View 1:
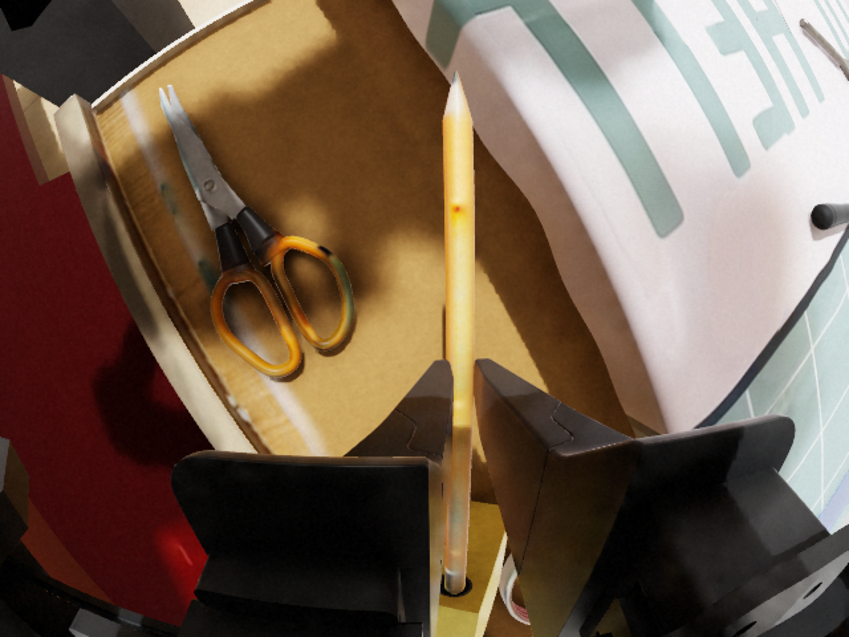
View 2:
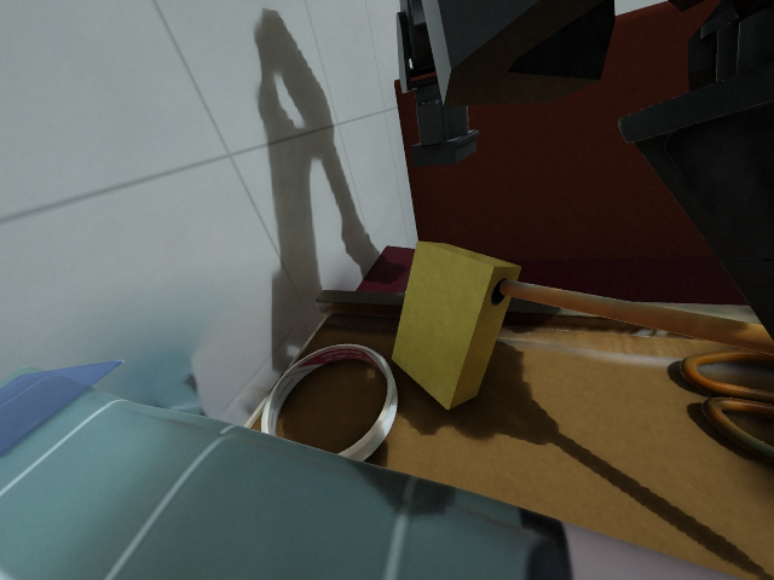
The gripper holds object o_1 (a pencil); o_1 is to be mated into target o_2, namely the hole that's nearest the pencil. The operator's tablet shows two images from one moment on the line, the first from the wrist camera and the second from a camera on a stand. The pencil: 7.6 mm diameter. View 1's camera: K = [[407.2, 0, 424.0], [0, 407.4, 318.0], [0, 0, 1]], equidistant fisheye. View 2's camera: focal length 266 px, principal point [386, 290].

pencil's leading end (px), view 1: [454, 588]
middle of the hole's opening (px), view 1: [453, 584]
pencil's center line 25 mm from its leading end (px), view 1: [456, 543]
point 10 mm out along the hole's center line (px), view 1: [455, 565]
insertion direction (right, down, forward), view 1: [-0.05, 1.00, 0.07]
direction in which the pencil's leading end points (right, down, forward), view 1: [0.02, 0.98, 0.22]
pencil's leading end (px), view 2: [502, 286]
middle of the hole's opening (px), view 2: [500, 292]
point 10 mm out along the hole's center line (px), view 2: [518, 299]
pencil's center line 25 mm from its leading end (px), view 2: [558, 298]
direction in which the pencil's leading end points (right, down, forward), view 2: [-0.62, -0.20, 0.76]
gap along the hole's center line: 1.0 mm
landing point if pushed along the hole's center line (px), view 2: [500, 286]
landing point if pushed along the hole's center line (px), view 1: [454, 590]
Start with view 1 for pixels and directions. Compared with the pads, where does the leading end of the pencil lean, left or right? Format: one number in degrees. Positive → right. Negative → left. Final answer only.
0
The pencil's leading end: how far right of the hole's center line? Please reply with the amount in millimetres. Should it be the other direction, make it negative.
0.7
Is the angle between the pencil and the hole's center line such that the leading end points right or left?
right
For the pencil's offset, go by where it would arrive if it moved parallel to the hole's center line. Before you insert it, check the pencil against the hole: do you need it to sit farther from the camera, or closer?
Farther
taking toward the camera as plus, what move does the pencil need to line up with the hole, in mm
-3.4 mm
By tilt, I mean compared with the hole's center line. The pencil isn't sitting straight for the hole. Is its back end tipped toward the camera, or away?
Toward
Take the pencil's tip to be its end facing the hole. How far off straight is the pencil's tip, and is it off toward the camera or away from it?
9°, away from the camera
